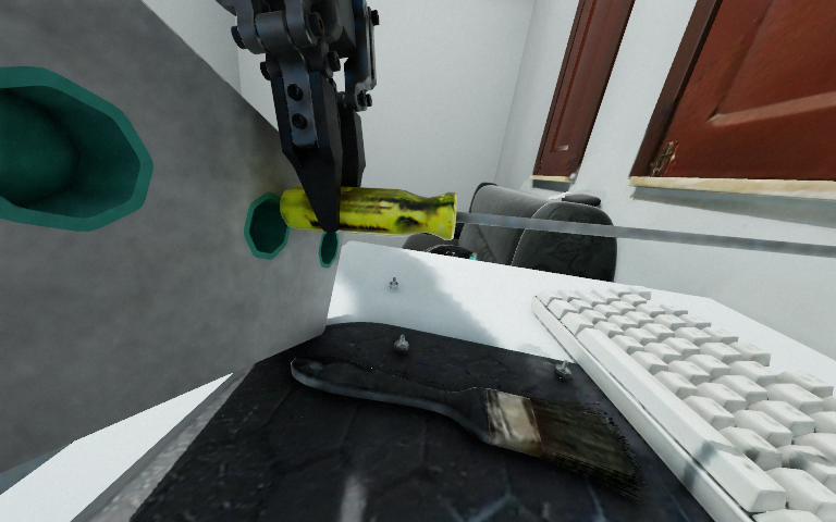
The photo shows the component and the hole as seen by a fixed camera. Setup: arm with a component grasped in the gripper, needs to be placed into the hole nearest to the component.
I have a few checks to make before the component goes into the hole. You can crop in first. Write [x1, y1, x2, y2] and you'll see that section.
[200, 110, 430, 340]
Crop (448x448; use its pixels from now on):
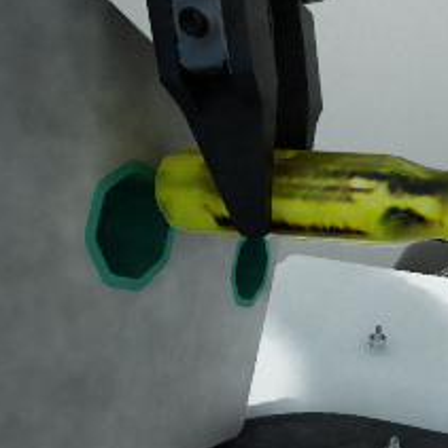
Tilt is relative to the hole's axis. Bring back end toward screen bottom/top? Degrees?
Toward screen bottom, 4.4°
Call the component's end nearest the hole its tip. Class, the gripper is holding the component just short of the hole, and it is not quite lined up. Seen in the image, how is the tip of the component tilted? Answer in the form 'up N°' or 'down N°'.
down 4.4°
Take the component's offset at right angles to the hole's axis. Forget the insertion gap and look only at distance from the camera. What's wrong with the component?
Too far from the camera.
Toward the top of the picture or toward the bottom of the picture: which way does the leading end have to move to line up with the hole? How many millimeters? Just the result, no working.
11.2 mm down
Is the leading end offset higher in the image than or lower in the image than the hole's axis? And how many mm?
11.2 mm higher
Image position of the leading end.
(172, 189)
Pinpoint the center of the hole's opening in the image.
(136, 227)
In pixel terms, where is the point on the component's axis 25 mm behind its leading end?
(262, 195)
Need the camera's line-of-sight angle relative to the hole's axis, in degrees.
54.2
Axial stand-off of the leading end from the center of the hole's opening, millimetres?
2.7 mm
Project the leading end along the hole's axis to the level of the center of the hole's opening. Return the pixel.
(163, 187)
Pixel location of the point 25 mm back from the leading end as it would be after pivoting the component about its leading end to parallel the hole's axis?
(262, 203)
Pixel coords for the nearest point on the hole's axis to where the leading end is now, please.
(147, 229)
